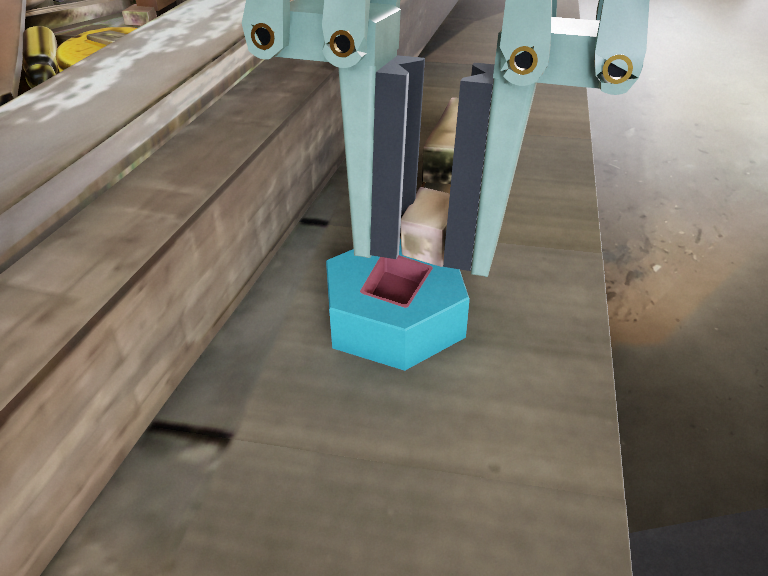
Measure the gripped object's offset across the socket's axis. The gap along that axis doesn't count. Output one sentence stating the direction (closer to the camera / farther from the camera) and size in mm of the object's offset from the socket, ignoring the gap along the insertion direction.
The object is 3.1 mm closer to the camera.
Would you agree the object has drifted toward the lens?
Yes
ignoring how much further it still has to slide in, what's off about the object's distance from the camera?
it's too close
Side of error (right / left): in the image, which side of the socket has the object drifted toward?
Right
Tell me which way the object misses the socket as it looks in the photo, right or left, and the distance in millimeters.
Right, 10.8 millimeters
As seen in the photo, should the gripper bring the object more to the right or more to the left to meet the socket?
It should bring it more to the left.
